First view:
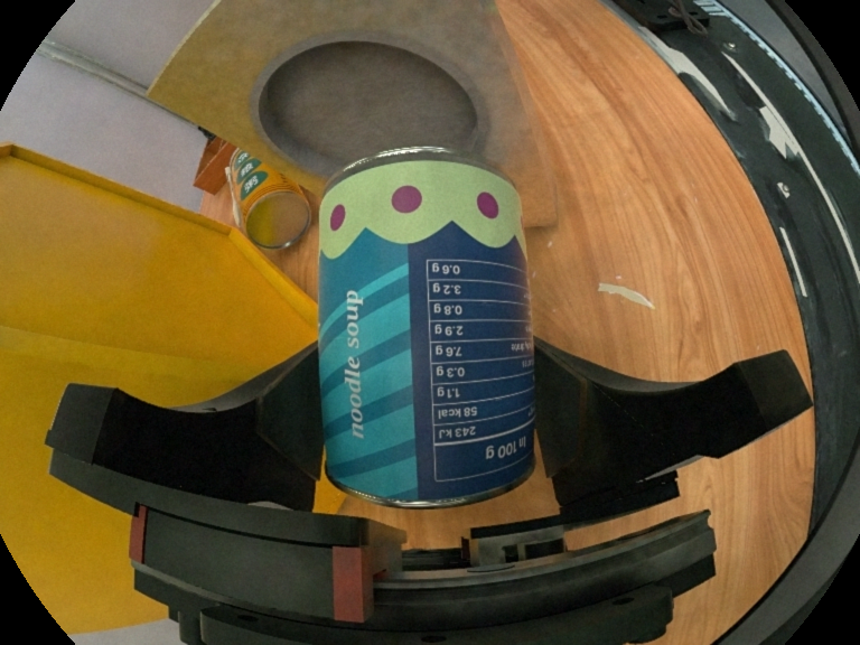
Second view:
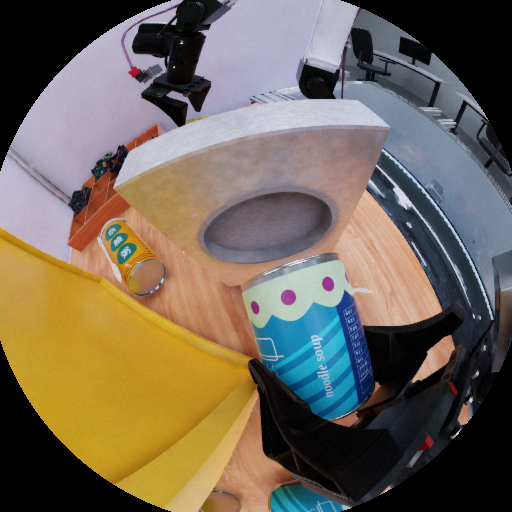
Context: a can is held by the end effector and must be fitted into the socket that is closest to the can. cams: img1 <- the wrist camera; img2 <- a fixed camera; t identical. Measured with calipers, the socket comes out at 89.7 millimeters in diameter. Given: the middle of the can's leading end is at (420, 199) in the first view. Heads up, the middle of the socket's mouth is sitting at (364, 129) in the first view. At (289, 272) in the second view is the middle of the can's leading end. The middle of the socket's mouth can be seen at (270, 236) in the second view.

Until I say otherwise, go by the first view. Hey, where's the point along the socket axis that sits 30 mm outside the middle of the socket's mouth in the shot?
(350, 190)

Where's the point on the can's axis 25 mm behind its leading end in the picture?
(421, 253)

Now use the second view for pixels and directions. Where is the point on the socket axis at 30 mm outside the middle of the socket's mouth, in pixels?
(279, 277)

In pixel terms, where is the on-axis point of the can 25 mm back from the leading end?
(299, 301)

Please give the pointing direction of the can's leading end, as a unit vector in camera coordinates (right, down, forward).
[-0.27, -0.92, 0.28]

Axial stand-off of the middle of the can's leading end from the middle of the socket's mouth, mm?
18.8 mm

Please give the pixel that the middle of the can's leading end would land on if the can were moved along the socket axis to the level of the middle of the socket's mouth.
(284, 251)

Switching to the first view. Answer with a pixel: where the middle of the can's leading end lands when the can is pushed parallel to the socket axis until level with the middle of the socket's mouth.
(424, 164)

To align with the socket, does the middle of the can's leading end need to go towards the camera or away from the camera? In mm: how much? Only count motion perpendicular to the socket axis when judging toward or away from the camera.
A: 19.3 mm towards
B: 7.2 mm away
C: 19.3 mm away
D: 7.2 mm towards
A

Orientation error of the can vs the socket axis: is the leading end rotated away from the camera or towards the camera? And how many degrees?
towards, 3°

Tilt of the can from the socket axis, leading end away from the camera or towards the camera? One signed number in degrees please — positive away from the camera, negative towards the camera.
-3

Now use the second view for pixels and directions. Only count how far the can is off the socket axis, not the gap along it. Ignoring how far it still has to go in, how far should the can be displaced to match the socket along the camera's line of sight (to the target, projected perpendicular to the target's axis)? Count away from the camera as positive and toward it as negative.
-33.1 mm
